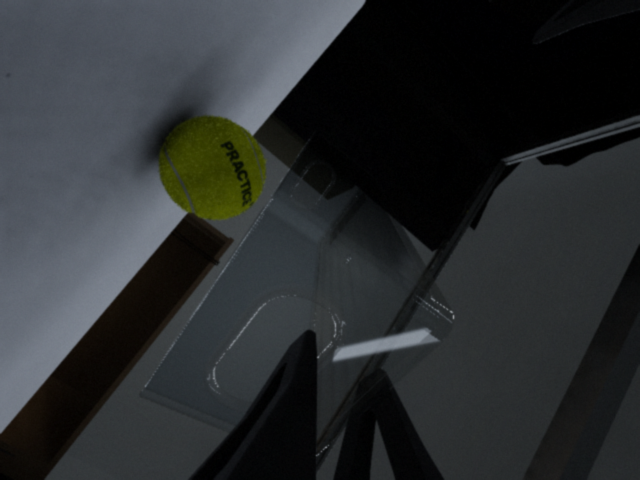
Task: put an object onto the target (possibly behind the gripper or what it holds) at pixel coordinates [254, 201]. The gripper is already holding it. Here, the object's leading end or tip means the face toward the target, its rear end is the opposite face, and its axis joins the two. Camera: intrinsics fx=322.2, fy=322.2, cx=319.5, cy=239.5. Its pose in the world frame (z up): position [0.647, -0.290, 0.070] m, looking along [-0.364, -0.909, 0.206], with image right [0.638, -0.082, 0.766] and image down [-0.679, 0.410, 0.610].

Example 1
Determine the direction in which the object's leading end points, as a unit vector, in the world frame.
[-0.07, 0.02, -1.00]

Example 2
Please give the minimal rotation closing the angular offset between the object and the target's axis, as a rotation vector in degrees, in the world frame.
[-1, -4, 0]

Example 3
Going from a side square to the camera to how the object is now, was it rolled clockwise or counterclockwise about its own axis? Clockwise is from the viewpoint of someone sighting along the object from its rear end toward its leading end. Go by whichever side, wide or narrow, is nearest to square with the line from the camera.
Counterclockwise

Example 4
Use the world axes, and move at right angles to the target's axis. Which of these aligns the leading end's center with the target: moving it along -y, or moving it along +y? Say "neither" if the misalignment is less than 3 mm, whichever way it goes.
neither

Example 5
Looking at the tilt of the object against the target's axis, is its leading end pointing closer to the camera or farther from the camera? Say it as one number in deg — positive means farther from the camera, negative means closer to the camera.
0

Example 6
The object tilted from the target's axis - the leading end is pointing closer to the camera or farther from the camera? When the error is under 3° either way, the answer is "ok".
ok

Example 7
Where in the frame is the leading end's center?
[266, 203]

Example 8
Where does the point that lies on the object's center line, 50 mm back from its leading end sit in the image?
[325, 243]

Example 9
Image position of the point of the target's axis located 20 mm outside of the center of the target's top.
[277, 219]

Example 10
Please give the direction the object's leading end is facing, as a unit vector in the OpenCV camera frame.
[-0.81, -0.55, -0.20]

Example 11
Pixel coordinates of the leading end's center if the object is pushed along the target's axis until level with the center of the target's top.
[257, 196]

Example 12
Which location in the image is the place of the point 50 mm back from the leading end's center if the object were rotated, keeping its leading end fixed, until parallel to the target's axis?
[322, 248]

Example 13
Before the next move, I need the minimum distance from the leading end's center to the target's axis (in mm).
4.3 mm
